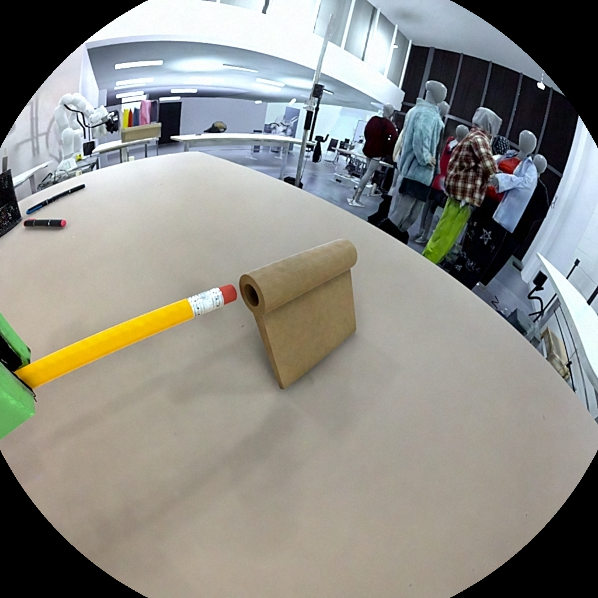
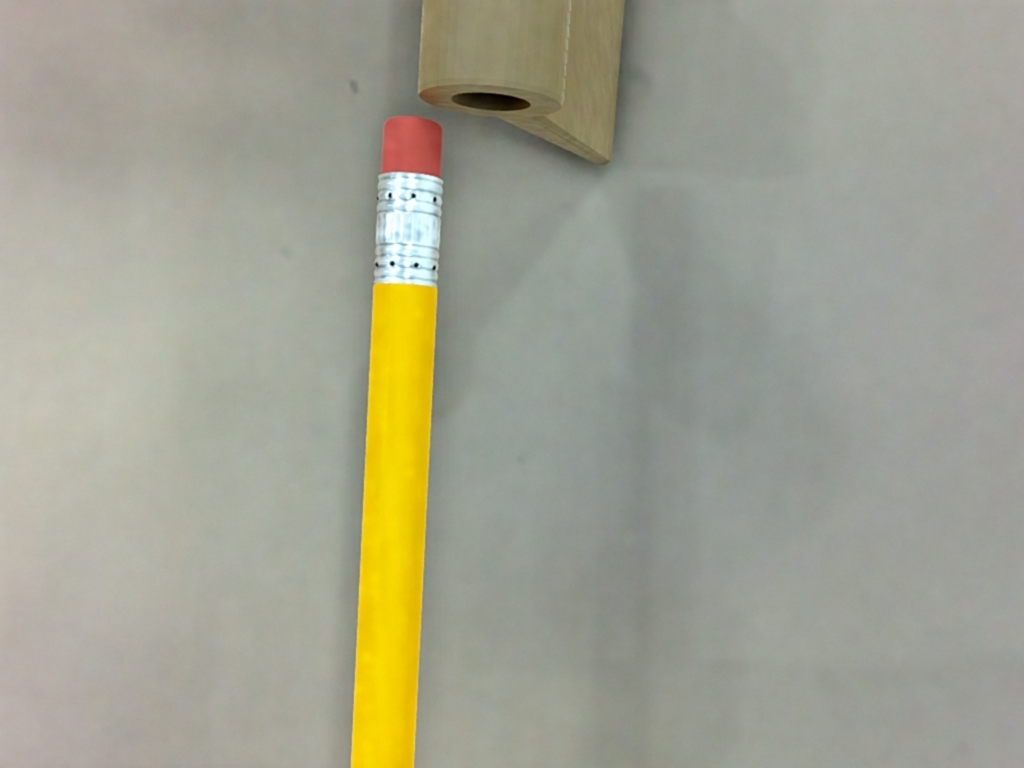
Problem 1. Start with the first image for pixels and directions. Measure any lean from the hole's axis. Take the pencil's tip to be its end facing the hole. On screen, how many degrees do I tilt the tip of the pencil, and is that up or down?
3°, up
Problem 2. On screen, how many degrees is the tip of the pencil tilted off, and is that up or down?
3°, down
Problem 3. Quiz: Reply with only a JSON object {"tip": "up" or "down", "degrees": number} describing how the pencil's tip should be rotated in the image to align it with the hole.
{"tip": "up", "degrees": 3}
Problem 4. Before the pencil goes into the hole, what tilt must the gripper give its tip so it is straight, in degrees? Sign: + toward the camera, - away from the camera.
+4°
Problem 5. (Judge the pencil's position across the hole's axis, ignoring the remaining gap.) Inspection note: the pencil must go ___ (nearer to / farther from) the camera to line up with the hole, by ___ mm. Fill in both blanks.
Nearer to, 8.0 mm
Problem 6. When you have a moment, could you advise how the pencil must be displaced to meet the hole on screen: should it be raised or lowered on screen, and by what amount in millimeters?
Lowered, 3.8 mm
